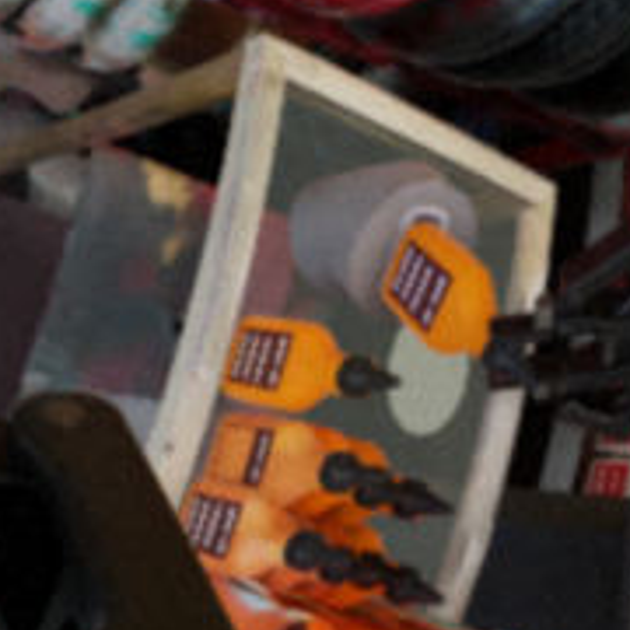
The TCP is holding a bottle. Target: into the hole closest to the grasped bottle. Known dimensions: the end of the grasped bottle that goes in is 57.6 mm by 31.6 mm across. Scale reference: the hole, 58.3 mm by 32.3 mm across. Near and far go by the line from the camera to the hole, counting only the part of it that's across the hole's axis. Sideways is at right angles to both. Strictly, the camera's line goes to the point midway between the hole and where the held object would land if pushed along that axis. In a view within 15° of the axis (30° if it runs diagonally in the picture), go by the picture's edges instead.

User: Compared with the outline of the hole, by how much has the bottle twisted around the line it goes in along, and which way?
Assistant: Clockwise, 7.5°.
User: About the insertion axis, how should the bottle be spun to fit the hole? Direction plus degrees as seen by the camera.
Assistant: CCW 7.5°
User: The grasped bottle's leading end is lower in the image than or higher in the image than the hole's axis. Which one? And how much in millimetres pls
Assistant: Unclear from this view: somewhere between 3 mm higher and 7 mm lower. I'd look again from closer, or from another side.
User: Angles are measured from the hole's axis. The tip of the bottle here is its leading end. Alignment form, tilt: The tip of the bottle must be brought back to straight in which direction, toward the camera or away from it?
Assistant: The tip must be brought back 3.3° away from the camera.
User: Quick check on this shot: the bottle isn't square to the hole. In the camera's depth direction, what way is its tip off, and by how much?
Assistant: Toward the camera, 3.3°
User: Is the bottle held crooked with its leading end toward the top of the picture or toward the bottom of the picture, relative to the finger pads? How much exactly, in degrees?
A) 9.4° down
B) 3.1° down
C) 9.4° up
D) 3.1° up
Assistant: D
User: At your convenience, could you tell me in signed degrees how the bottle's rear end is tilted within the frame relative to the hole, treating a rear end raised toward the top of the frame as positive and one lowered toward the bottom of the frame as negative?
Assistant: +3.5°
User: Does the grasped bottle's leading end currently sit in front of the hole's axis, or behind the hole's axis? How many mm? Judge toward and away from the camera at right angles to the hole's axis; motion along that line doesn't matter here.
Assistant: Can't tell exactly from this view: somewhere between 6 mm in front and 7 mm behind. A closer look or another angle would help.
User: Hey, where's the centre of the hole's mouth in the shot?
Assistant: (415, 255)
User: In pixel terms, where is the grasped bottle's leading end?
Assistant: (409, 261)
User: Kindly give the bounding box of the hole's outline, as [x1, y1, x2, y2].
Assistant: [386, 213, 442, 295]
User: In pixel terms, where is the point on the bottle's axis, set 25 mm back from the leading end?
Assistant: (427, 278)
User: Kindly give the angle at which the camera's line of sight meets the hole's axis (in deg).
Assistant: 38.8°
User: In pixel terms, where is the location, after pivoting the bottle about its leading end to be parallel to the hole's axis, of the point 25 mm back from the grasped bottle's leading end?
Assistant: (424, 279)
